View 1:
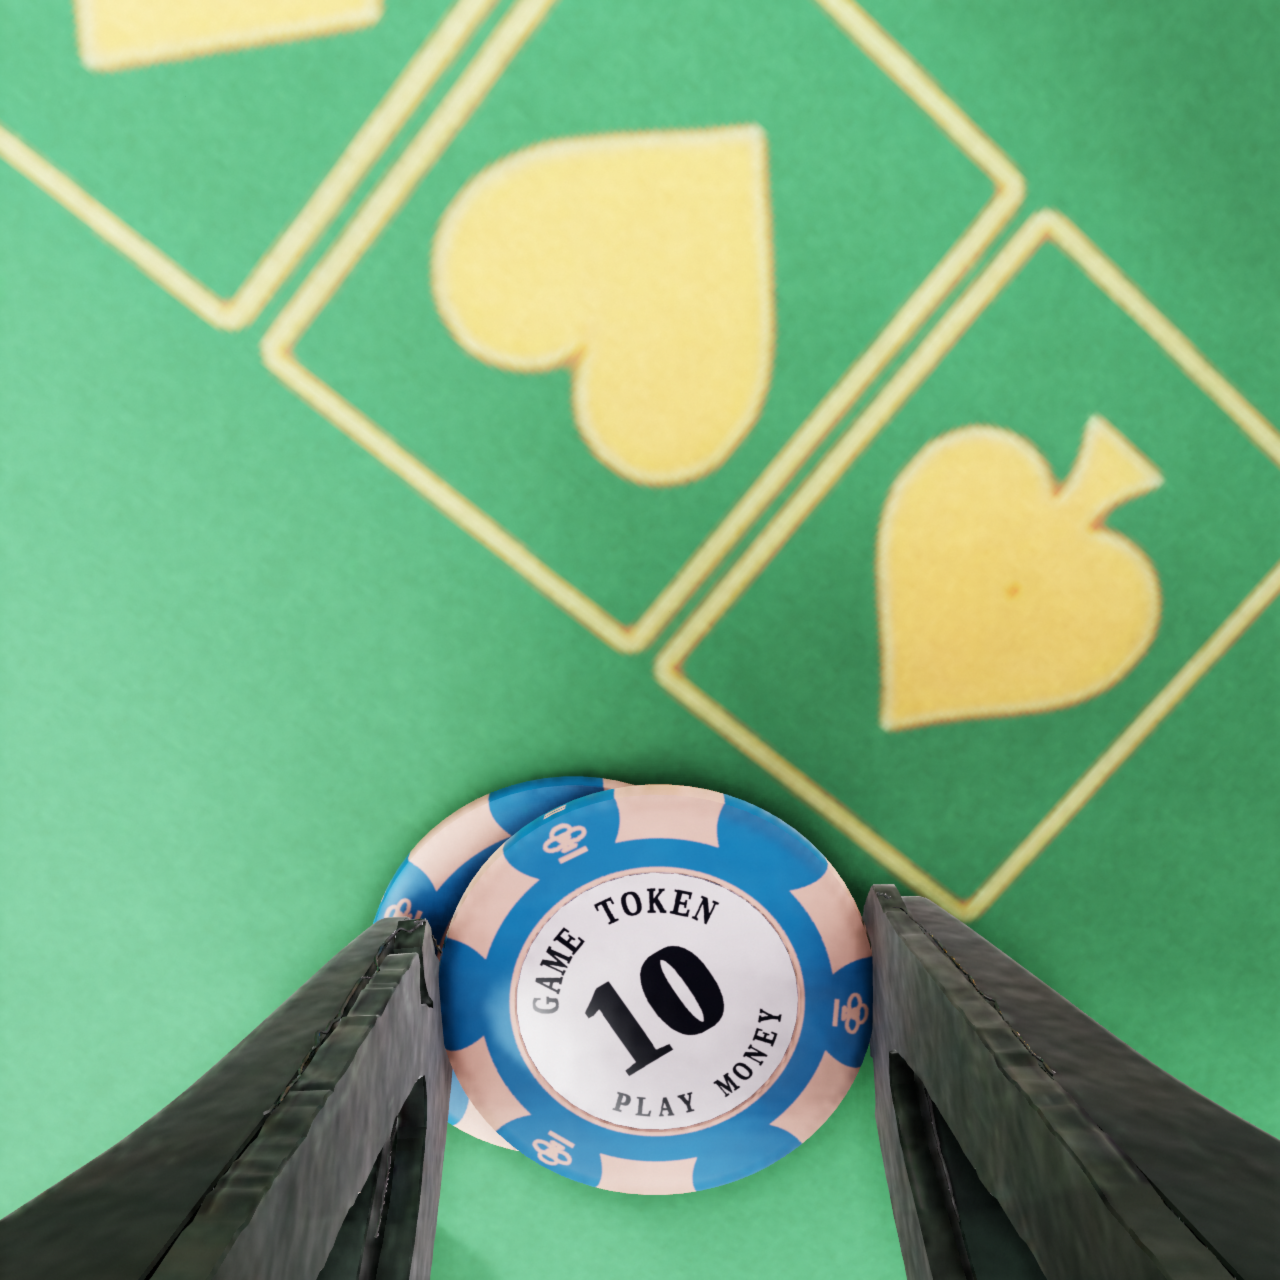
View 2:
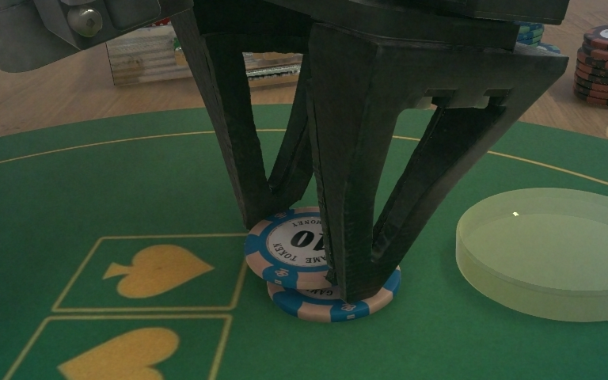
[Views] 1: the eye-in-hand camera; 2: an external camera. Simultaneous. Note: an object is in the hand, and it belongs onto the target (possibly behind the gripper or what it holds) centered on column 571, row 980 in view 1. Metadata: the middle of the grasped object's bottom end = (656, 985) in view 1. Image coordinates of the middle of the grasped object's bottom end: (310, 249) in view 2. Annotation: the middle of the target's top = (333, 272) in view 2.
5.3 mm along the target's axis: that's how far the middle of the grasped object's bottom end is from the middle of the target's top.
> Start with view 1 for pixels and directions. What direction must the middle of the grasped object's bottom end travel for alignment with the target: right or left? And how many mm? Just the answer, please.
left, 8 mm
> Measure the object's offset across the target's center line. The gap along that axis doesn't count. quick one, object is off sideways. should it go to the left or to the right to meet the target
to the left
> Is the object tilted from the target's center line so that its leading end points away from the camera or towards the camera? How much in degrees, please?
0°
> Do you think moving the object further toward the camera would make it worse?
Yes
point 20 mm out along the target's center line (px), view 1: (573, 1114)
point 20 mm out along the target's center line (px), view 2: (329, 213)
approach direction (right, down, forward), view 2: [0.08, 0.89, 0.45]
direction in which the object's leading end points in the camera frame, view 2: [0.04, 0.86, 0.50]
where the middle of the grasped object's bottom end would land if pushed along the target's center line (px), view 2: (312, 264)
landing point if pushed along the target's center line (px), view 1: (651, 957)
